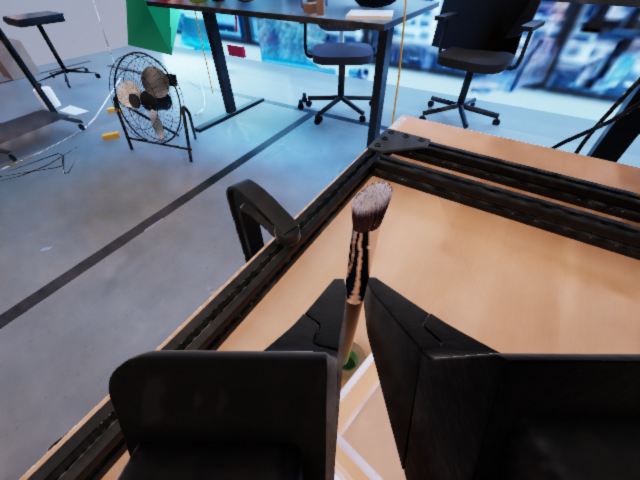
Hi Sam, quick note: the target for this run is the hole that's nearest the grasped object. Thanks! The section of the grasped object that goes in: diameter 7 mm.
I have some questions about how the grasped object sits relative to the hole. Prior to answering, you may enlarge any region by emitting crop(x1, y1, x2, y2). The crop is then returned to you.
crop(300, 310, 400, 410)
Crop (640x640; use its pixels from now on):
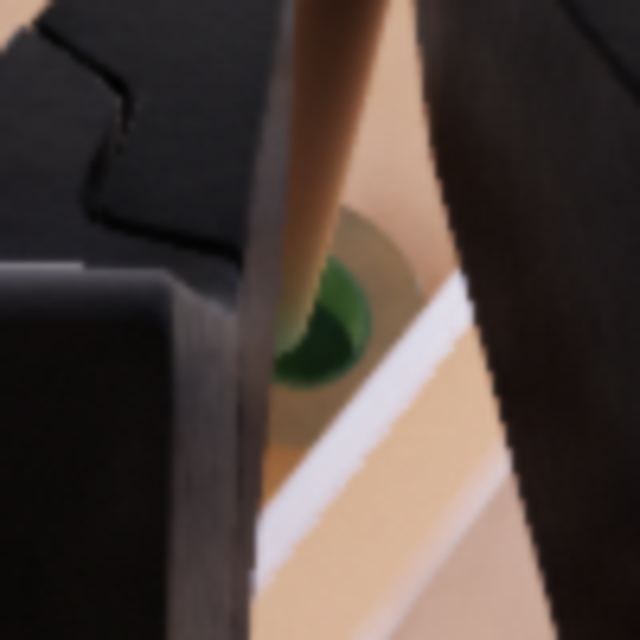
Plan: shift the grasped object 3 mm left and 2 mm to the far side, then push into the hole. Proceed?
Not yet. That move goes the wrong way. Tilt the grasped object's top 5.8 deg to the far side, pivoting on its leading end. Move the grasped object 3 mm right and 2 mm to the far side. Then guide it straight in.
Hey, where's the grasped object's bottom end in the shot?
x=270, y=322
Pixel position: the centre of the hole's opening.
x=299, y=316
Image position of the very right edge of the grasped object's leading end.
x=304, y=328
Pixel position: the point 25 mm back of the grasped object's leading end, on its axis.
x=286, y=236
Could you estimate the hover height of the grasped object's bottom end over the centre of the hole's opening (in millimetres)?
2 mm
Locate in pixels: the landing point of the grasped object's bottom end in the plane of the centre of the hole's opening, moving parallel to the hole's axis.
x=269, y=330
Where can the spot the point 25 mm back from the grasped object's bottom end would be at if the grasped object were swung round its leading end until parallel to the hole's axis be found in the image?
x=282, y=206
